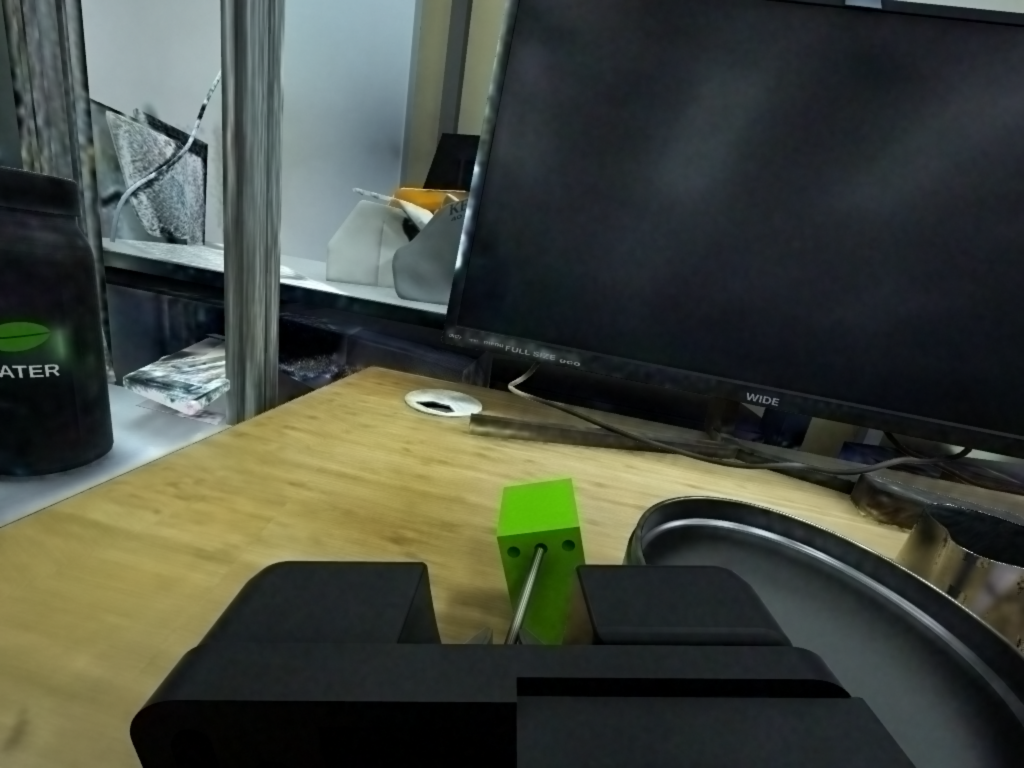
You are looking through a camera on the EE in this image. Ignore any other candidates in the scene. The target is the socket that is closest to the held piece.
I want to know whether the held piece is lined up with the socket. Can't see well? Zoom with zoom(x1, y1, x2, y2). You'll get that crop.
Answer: zoom(500, 520, 600, 620)
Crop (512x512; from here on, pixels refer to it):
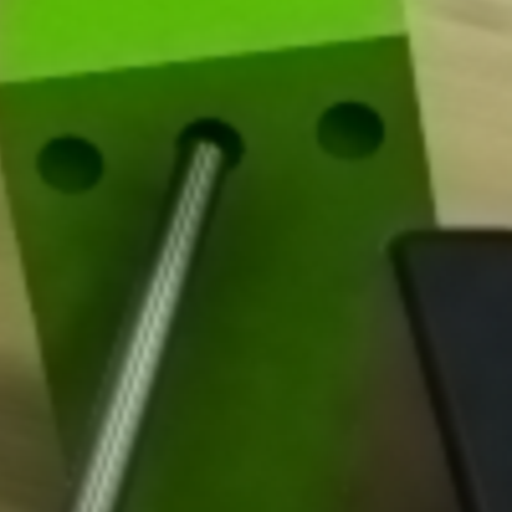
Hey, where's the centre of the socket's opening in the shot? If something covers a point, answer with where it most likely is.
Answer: [209, 148]
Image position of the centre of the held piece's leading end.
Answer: [206, 149]
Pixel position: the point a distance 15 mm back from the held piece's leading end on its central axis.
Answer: [154, 314]
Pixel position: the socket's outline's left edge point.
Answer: [174, 147]
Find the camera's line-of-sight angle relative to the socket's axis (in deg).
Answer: 36.6
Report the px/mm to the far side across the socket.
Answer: 10.6
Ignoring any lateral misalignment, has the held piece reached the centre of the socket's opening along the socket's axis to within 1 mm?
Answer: yes
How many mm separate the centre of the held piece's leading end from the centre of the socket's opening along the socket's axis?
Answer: 1 mm
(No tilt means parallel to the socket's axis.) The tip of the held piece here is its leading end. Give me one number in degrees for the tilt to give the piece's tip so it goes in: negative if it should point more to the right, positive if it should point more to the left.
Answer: +15.9°
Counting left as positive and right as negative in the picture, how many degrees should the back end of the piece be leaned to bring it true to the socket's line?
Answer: -15.9°
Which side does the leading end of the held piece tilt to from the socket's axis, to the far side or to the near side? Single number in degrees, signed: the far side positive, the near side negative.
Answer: -17.0
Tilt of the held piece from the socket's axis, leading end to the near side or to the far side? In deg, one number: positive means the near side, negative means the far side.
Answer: 17.0
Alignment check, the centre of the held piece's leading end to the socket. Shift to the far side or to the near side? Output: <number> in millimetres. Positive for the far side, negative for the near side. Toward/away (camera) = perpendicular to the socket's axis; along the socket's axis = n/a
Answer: 0
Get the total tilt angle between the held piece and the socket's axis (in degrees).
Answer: 23.1
